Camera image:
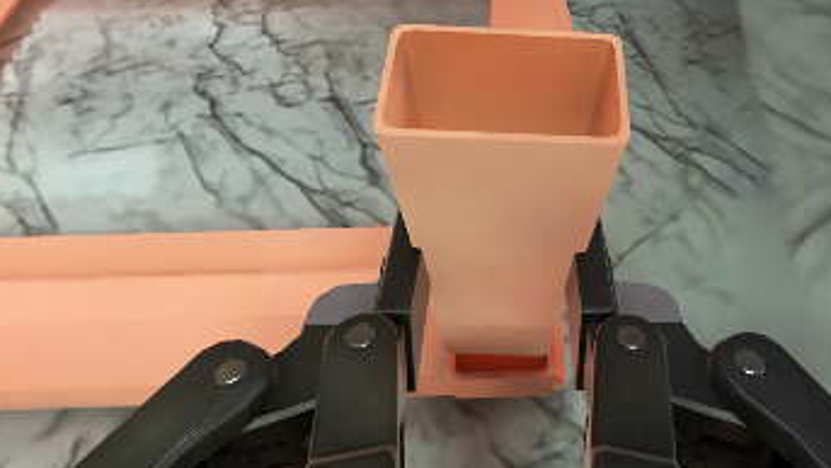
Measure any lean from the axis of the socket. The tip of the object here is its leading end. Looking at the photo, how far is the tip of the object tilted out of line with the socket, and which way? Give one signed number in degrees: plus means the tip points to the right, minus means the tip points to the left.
-3°

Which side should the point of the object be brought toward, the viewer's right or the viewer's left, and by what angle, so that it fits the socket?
The viewer's right, 3°

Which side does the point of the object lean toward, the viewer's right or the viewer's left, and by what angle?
The viewer's left, 3°

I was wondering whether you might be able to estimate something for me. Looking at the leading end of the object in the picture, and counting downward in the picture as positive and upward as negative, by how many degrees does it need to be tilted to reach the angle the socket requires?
+2°

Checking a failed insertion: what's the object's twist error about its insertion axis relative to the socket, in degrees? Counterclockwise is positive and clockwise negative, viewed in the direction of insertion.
-3°

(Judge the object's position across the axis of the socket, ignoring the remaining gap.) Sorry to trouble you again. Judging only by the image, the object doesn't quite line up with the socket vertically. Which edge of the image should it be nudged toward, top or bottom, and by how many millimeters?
Bottom, 4.9 mm

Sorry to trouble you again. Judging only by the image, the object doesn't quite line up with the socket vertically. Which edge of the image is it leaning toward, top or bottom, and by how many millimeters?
Top, 4.9 mm
